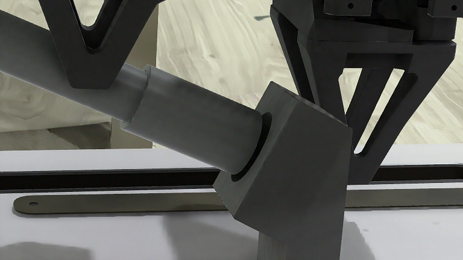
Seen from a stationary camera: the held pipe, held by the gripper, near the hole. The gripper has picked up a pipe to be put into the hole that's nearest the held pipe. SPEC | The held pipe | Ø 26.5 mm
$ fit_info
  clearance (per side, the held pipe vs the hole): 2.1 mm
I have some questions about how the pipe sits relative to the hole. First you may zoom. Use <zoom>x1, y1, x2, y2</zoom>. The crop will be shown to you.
<zoom>100, 40, 300, 240</zoom>
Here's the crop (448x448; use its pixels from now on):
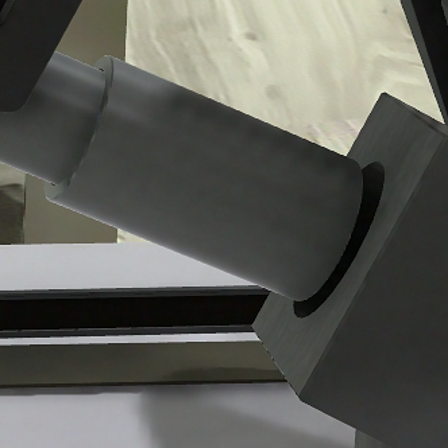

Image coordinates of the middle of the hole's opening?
(338, 239)

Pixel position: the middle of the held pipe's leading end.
(326, 230)

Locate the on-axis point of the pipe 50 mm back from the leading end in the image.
(66, 122)

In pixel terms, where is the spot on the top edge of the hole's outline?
(379, 161)

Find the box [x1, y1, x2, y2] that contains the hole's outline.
[293, 161, 384, 317]

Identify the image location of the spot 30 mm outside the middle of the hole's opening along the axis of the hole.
(188, 160)

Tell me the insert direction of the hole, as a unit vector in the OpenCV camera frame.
[0.86, 0.45, 0.24]

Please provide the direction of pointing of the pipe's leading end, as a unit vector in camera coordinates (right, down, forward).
[0.88, 0.37, 0.31]

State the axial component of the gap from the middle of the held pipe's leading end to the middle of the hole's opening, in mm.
2.6 mm

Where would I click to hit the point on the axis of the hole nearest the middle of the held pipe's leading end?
(325, 232)

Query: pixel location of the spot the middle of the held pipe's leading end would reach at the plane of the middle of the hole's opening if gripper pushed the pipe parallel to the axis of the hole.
(338, 237)

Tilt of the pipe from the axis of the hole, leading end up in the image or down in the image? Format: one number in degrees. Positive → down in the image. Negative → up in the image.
-4.9

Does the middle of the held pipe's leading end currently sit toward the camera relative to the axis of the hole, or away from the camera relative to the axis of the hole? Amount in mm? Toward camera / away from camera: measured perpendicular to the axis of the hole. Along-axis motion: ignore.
away, 0.2 mm

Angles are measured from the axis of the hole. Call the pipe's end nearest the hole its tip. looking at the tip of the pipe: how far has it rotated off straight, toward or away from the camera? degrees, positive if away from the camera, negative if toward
+4.4°

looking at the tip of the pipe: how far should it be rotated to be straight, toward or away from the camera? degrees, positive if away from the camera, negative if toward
-4.4°
